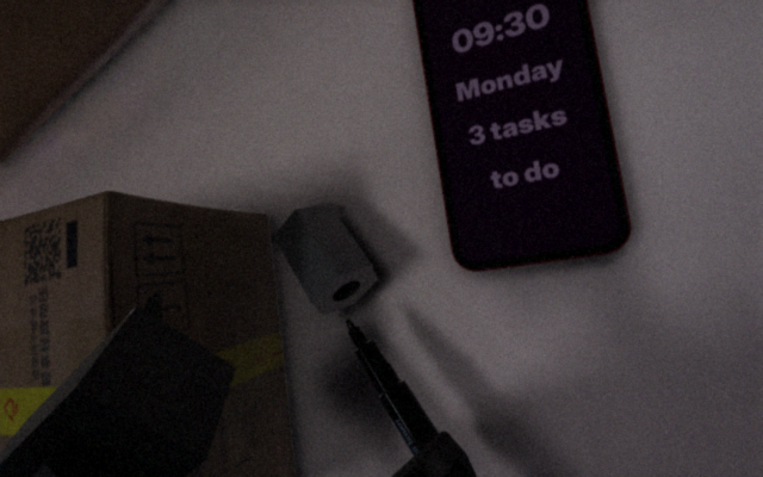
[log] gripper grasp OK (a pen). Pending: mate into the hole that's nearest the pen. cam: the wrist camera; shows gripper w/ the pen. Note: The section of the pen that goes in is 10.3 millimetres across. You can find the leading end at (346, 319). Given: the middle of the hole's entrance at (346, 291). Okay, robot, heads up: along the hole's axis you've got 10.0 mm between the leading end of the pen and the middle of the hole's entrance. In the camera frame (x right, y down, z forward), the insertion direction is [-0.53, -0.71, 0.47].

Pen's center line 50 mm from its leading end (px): (408, 417)
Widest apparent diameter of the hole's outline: 32 px
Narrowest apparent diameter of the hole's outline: 13 px
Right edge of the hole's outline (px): (360, 282)
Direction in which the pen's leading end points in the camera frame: [-0.55, -0.76, 0.34]
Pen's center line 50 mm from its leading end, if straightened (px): (406, 417)
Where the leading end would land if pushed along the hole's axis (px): (336, 302)
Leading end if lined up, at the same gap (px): (357, 308)
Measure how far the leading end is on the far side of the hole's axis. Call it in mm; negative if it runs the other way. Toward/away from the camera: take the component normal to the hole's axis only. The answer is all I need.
+5
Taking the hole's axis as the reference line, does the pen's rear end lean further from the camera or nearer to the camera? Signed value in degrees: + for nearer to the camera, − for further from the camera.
-8
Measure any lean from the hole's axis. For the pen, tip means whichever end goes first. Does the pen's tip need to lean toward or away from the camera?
It needs to lean away from the camera.
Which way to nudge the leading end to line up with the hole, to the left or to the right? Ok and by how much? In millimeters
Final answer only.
Right, 7 mm
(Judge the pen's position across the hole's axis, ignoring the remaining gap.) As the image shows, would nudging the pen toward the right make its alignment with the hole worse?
No
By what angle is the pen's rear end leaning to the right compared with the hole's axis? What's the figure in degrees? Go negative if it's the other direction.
+1
